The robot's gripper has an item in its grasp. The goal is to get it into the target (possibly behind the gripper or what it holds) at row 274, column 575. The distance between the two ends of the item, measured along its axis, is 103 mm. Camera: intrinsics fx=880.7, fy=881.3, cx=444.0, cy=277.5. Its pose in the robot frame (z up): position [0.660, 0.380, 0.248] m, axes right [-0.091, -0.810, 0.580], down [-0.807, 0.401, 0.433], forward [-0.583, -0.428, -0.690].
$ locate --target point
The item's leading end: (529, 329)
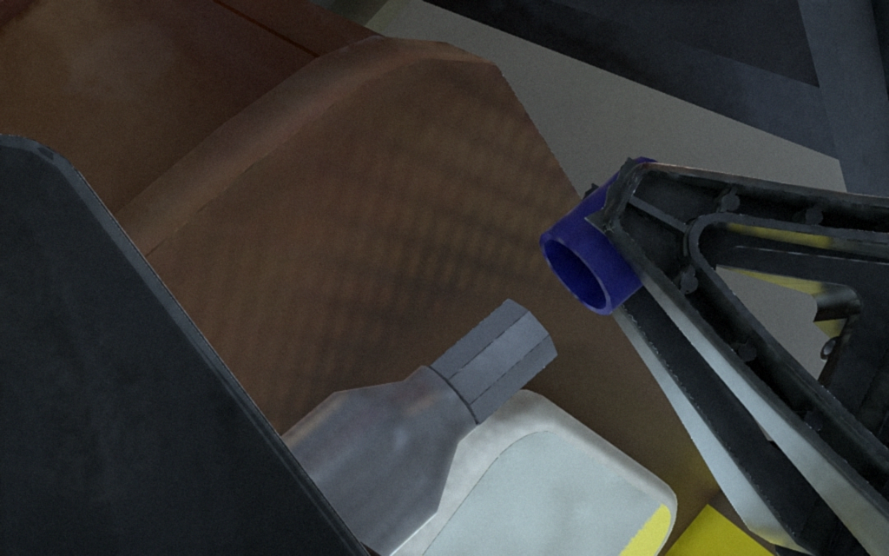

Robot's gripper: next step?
Swing the item's back end 4.5 degrees away from the camera, pivoting on its leading end. Move the item 2.2 mm up in the image and 4.9 mm towards the camera. Then guide it straight in.
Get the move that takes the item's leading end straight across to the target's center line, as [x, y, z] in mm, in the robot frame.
[4.9, 1.6, 1.4]
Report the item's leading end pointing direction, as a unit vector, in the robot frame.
[0.26, -0.96, -0.03]
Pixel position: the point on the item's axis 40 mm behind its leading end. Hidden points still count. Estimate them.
(352, 484)
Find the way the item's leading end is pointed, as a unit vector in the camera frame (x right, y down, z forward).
[0.74, -0.61, 0.28]
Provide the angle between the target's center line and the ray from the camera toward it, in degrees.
71.6 degrees
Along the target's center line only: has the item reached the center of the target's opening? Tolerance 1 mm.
no
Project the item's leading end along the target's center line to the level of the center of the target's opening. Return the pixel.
(576, 289)
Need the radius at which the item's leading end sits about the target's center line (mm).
5.4 mm
